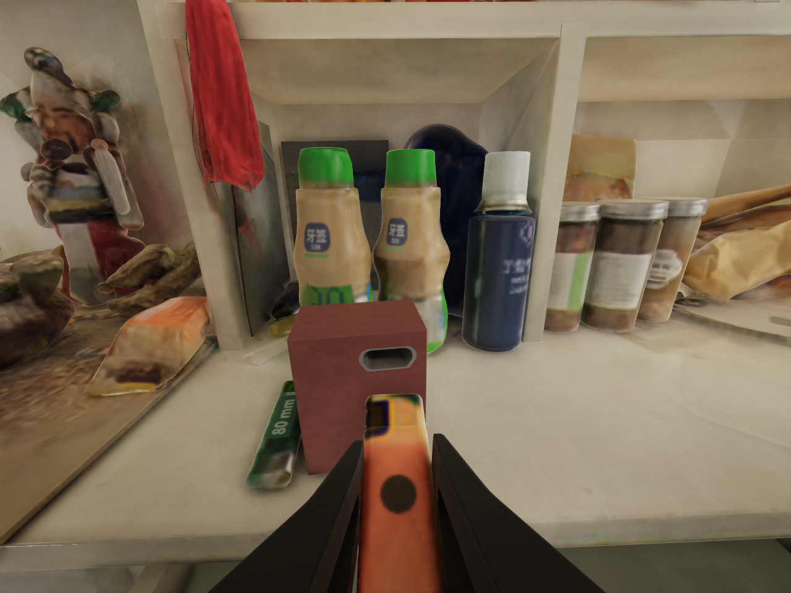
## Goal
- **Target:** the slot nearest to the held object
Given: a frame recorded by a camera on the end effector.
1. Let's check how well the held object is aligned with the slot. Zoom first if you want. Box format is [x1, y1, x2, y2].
[210, 183, 620, 593]
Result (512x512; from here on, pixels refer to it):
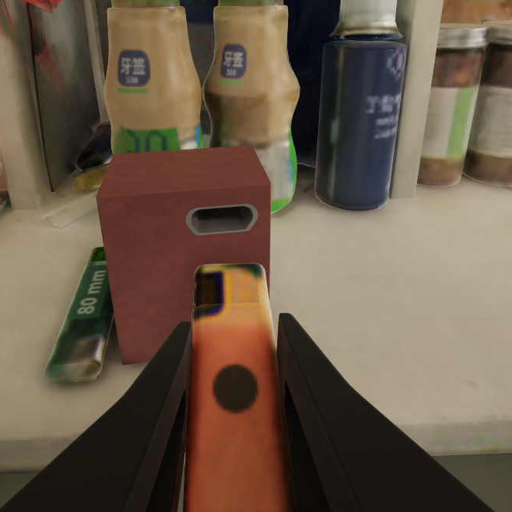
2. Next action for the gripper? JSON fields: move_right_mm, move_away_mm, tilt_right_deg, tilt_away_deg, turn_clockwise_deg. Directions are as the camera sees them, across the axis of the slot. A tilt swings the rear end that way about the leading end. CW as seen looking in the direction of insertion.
{"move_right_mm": 0.9, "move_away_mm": -3.5, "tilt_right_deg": 7, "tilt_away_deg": -14, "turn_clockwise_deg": 0}
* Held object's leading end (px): (229, 271)
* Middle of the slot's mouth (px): (222, 219)
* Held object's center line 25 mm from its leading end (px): (233, 349)
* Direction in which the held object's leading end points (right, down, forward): [-0.04, -0.56, 0.83]
